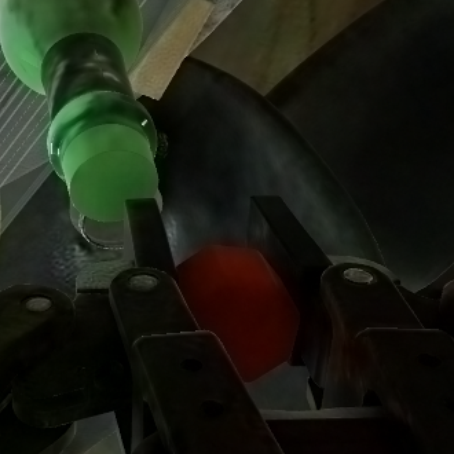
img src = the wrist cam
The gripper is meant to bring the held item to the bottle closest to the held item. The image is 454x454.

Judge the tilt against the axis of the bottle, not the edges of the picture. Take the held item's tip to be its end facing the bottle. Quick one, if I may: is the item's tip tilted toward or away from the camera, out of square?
Away
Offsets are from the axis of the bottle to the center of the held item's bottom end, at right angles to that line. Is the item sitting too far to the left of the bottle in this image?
No
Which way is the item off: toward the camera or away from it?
Away from the camera, 6.1 mm.
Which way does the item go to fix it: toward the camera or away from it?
Toward the camera, 6.1 mm.
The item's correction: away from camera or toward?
Toward the camera.
